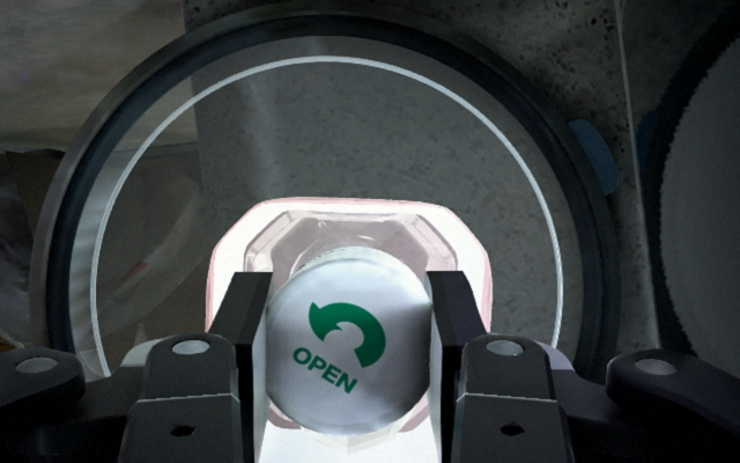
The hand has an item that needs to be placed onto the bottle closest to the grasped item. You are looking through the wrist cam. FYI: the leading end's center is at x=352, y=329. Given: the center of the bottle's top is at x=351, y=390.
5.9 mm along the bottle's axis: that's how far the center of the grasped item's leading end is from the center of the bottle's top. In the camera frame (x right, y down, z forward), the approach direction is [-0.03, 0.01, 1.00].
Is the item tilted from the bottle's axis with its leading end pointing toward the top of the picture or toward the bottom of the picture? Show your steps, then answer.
Leading end at x=352, y=329
20 mm back along its center line: x=352, y=346
If it were straight, that would be at x=353, y=342
The difference has a component of 3.9 px toward the bottom of the picture
At about 5.95 px/mm, that's 3.9 / 5.95 = 0.7 mm
Its rear end leans asin(0.7 / 20) = 2° that way, so its leading end points toward the top of the picture
=> Up

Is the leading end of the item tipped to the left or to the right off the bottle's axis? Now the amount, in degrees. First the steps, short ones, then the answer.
Leading end at x=352, y=329
20 mm back along its center line: x=352, y=346
If it were straight, that would be at x=353, y=342
The difference has a component of 1.4 px to the left
At about 5.94 px/mm, that's 1.4 / 5.94 = 0.2 mm
Its rear end leans asin(0.2 / 20) = 1° that way, so its leading end points to the right
=> 1° right

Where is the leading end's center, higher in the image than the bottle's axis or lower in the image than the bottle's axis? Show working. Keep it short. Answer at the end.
Leading end at x=352, y=329, bottle at x=351, y=390
Gap along the axis ≈ 5.9 mm
Pushed straight on, it lands at x=352, y=326
Its miss has a component of 64.4 px toward the top of the picture
Scale that way ≈ 5.05 px/mm
Offset = 64.4 / 5.05 = 12.8 mm
=> Higher

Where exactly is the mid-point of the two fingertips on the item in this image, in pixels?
x=350, y=320

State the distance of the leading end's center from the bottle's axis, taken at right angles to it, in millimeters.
12.7
